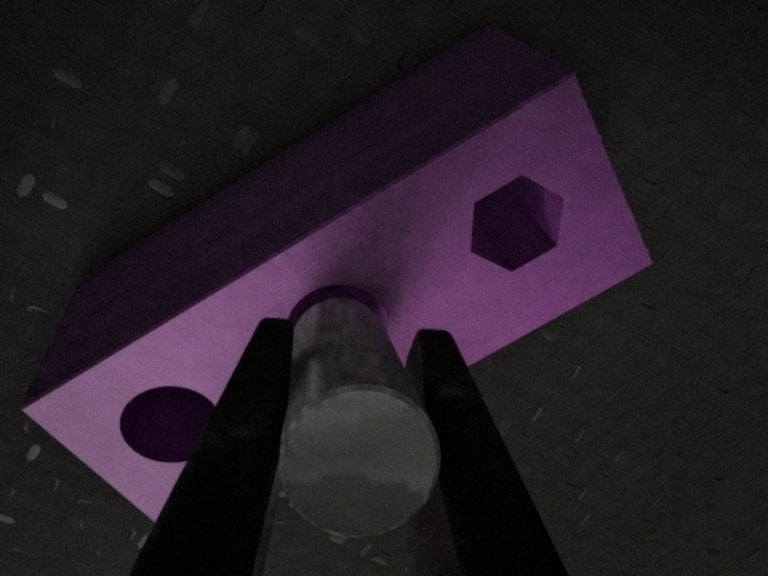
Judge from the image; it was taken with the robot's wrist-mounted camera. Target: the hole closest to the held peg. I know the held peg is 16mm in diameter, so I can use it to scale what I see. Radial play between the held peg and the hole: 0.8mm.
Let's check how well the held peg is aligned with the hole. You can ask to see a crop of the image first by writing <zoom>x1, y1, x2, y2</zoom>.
<zoom>110, 176, 510, 576</zoom>
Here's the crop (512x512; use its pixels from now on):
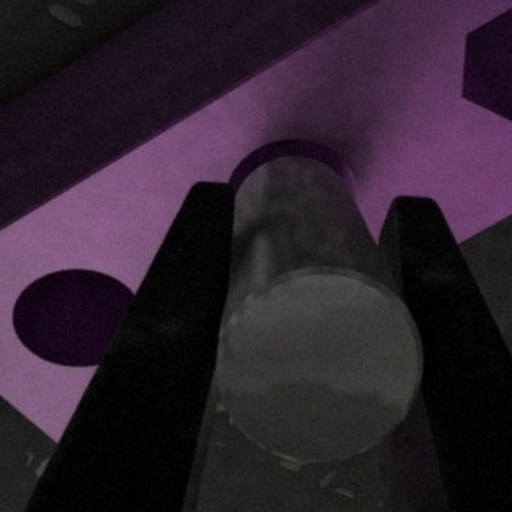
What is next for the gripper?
Swing the held peg's tail end 20° away from the viewer, pivoting on its leading end. Then guide it straight in.
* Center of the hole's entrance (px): (291, 196)
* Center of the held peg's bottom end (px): (293, 215)
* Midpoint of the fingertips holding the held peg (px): (295, 210)
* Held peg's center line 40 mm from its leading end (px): (313, 326)
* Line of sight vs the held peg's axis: 14°
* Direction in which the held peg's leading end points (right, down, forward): [-0.11, -0.16, 0.98]
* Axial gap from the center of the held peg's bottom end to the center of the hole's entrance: 4.6 mm
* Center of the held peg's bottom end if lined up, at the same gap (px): (294, 215)
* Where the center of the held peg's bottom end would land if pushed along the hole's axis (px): (290, 197)
